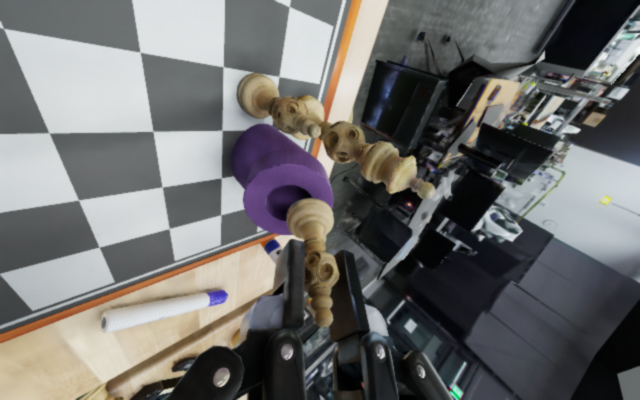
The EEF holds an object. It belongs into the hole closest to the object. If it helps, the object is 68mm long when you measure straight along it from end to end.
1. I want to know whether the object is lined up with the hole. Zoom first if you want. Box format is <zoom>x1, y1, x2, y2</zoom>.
<zoom>210, 150, 410, 350</zoom>
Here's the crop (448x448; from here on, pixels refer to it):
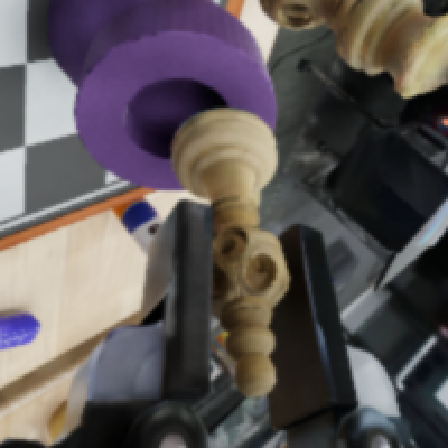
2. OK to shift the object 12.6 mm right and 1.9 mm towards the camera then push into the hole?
Not yet. That move goes the wrong way. Move the object 12.6 mm left and 1.9 mm towards the camera. Then push it straight in.
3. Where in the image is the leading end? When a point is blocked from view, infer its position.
(223, 145)
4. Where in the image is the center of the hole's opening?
(178, 121)
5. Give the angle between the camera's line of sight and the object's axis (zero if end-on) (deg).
39.6°
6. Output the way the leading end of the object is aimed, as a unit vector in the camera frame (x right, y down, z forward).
[-0.11, -0.58, 0.81]
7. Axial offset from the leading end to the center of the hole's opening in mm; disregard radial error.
10.2 mm
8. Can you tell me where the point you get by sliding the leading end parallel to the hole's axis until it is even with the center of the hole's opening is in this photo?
(220, 123)
